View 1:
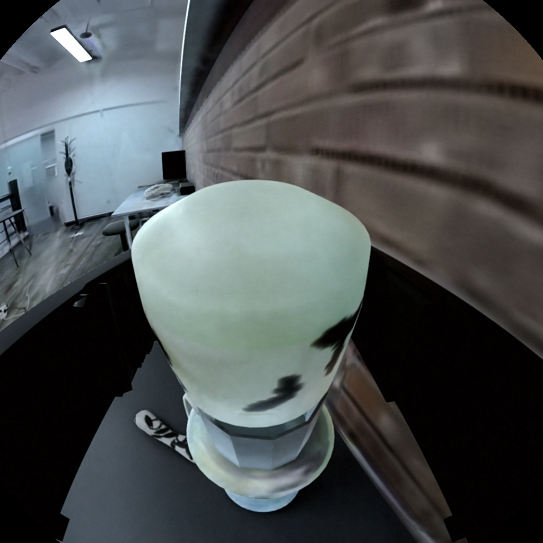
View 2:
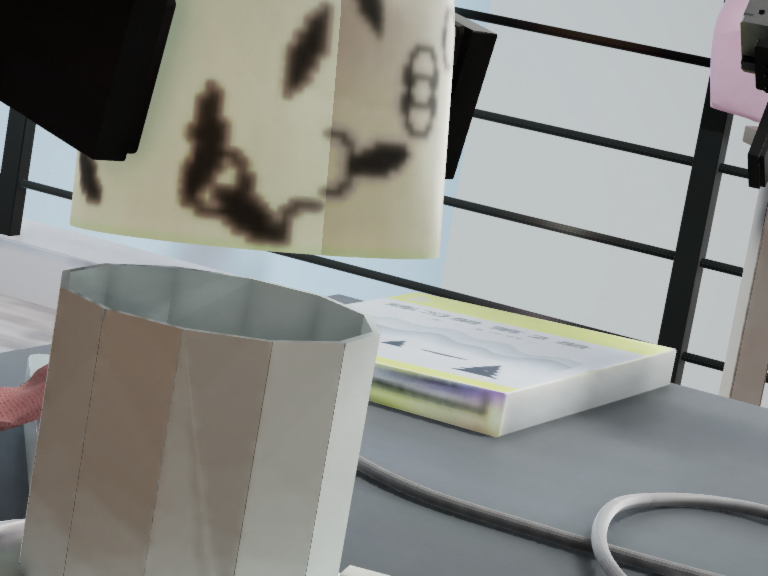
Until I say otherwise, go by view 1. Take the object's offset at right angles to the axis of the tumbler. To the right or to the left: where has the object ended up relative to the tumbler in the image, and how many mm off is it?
To the left, 1.3 mm

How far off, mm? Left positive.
1.3 mm

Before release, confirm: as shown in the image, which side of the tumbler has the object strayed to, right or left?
Left

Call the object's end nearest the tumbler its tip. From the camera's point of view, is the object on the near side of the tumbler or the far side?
The far side.

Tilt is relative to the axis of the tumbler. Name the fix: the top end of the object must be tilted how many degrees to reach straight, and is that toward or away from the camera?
8 degrees away from the camera
